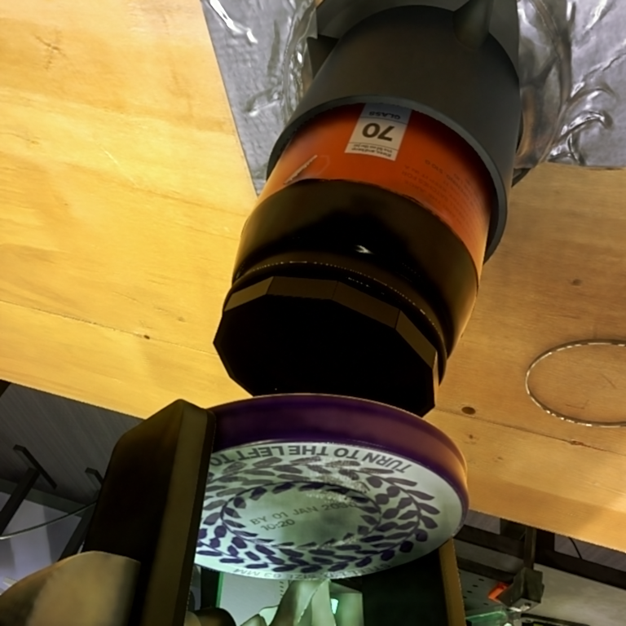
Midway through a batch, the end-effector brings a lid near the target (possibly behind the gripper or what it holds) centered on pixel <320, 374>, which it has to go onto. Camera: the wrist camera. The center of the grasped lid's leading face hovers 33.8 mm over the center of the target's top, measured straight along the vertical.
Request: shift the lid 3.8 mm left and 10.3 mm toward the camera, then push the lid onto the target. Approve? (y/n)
No. That move goes the wrong way. Swing the lid's back end 17° left and 6° away from the camera, pivoting on its leading end. Shift the lid 3.8 mm left and 10.3 mm away from the camera. Then slide it straight on.
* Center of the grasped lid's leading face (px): [301, 485]
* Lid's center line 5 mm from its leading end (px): [301, 509]
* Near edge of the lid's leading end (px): [328, 392]
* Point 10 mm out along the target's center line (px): [309, 406]
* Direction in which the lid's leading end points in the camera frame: [-0.01, -0.73, 0.68]
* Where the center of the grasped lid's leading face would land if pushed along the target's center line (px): [342, 357]
